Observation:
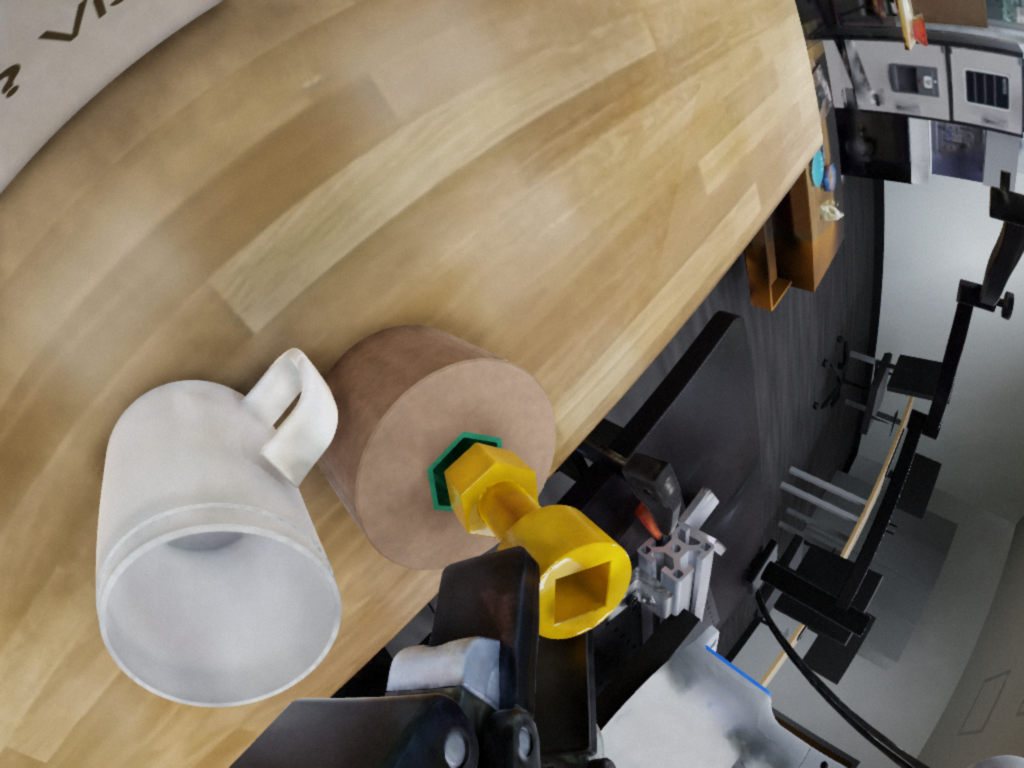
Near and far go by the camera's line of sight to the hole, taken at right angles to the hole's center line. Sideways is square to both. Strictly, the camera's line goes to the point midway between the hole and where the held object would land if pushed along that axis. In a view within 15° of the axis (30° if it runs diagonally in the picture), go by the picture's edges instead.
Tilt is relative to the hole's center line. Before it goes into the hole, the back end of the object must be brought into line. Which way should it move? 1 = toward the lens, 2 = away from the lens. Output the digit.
2
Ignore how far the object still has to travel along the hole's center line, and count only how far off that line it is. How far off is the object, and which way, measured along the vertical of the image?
2 mm toward the top
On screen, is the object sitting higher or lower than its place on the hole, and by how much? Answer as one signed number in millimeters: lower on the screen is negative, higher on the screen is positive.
+2 mm
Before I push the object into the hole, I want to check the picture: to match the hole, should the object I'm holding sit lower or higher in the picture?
lower
